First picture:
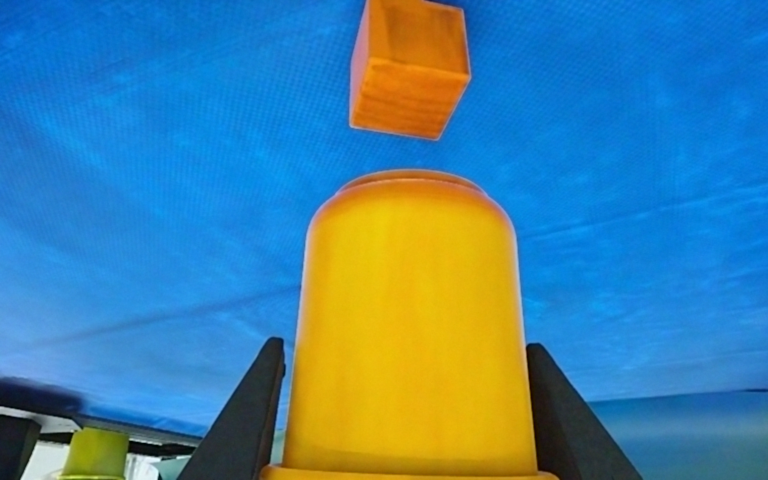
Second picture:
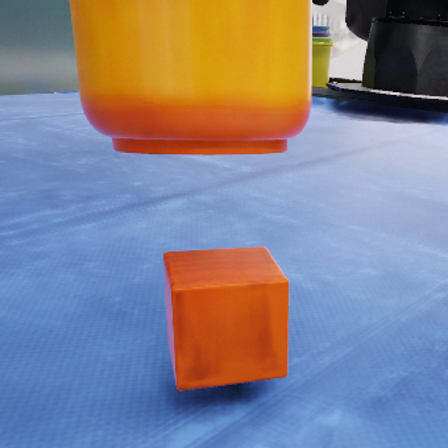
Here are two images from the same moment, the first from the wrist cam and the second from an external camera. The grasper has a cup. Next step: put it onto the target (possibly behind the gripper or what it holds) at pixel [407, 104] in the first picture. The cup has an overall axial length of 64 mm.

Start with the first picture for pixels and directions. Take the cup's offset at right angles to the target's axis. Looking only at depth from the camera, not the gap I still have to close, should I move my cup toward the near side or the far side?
Toward the near side.
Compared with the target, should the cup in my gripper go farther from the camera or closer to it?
It should go closer to the camera.
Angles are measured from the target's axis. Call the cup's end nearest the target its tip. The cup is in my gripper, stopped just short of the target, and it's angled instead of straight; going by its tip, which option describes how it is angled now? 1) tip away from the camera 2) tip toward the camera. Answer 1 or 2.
2
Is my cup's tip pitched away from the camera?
No.
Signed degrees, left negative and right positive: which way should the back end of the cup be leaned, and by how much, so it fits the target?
+3°
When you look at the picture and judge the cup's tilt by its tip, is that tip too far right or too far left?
The tip is too far right.
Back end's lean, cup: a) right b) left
b
